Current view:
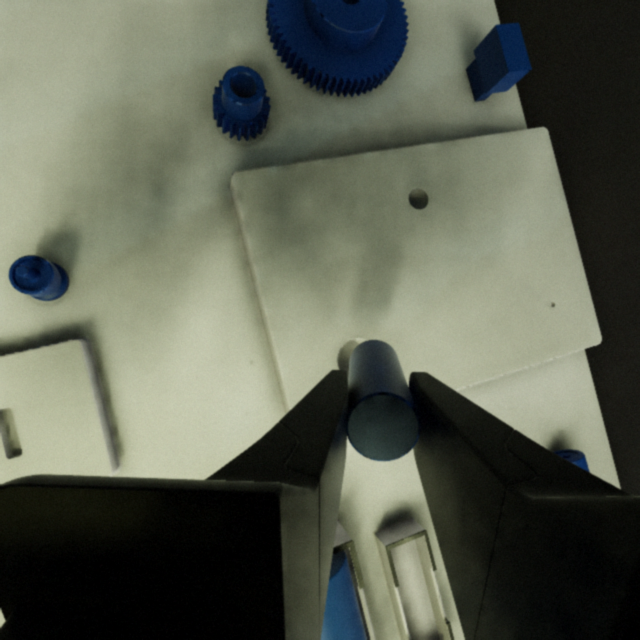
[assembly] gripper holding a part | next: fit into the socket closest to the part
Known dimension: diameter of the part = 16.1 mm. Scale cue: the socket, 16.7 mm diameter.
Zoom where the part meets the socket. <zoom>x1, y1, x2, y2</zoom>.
<zoom>200, 220, 520, 540</zoom>
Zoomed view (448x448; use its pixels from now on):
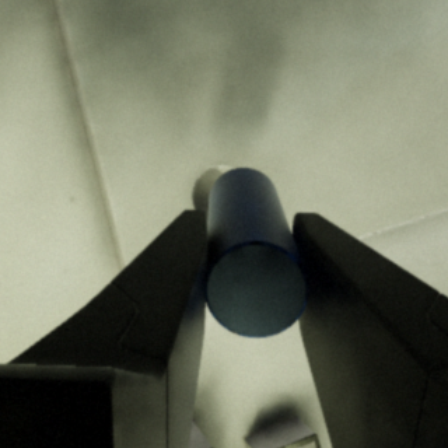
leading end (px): (243, 200)
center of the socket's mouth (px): (221, 195)
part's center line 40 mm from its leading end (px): (252, 268)
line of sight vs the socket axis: 19.3 degrees
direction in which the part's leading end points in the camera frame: [0.08, -0.19, 0.98]
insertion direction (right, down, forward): [-0.24, 0.07, 0.97]
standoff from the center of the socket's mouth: 27 mm
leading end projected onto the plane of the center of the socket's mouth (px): (207, 197)
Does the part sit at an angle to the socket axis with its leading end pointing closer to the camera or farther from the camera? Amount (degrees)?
farther, 18.2 degrees
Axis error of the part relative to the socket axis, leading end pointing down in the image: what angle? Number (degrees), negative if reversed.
-16.2
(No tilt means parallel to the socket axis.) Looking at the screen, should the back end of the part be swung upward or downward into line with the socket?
upward
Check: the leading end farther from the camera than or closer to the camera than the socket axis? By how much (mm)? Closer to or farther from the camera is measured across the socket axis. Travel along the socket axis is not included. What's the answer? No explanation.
closer, 4 mm
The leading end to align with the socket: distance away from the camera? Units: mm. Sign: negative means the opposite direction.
4
